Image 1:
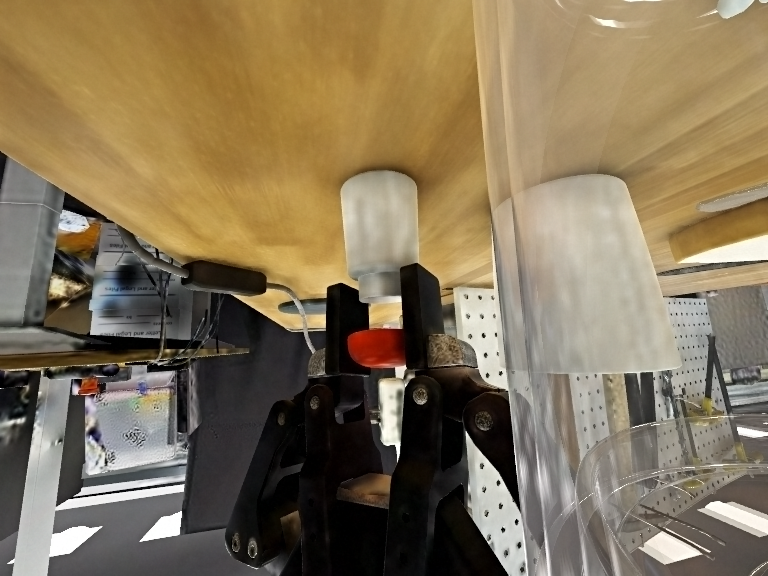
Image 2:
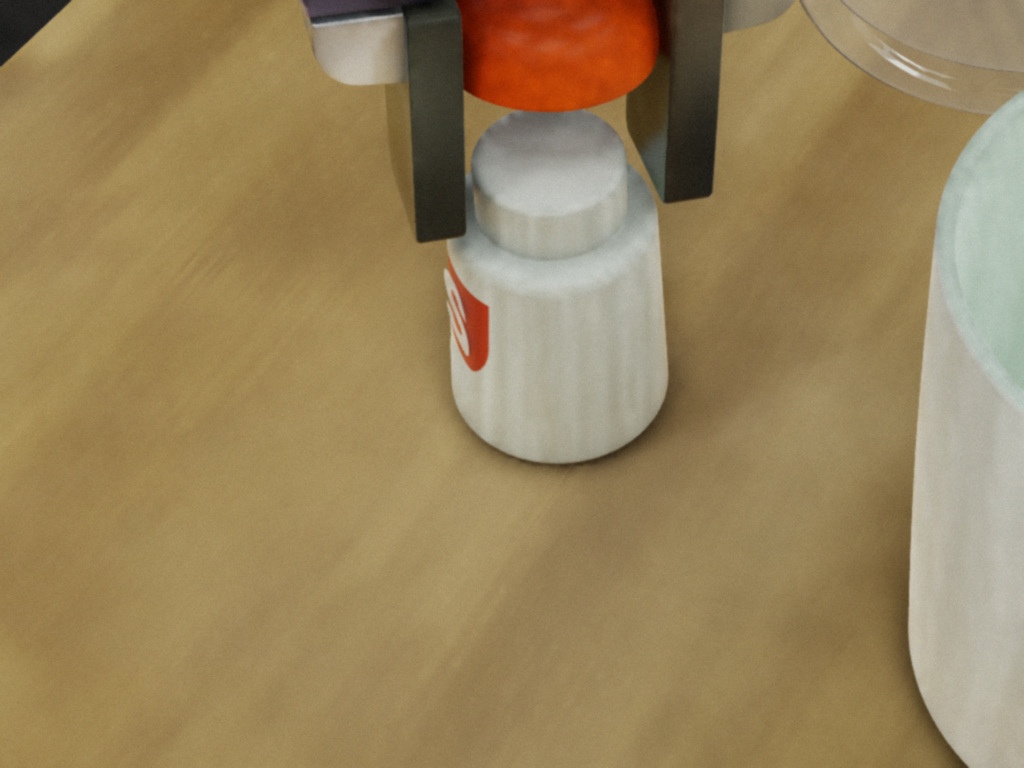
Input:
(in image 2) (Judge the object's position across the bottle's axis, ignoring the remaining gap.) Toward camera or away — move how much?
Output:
4.8 mm toward the camera.
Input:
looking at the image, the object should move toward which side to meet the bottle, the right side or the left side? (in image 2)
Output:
the left side
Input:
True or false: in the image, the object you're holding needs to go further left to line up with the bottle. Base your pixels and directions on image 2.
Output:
True
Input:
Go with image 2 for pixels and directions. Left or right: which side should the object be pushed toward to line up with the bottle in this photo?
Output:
left
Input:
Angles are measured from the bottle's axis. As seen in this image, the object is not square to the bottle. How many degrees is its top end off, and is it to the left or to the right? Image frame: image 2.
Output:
2 degrees, to the right
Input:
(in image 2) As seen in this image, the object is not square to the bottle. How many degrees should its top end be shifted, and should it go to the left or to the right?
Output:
2 degrees, to the left
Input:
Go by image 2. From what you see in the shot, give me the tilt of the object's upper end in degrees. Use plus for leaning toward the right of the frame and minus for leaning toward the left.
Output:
2°
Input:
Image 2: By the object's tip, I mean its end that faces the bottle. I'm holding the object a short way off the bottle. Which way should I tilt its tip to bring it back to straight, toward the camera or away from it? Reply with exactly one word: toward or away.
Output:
away
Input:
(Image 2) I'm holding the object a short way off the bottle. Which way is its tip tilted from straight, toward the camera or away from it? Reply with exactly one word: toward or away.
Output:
toward
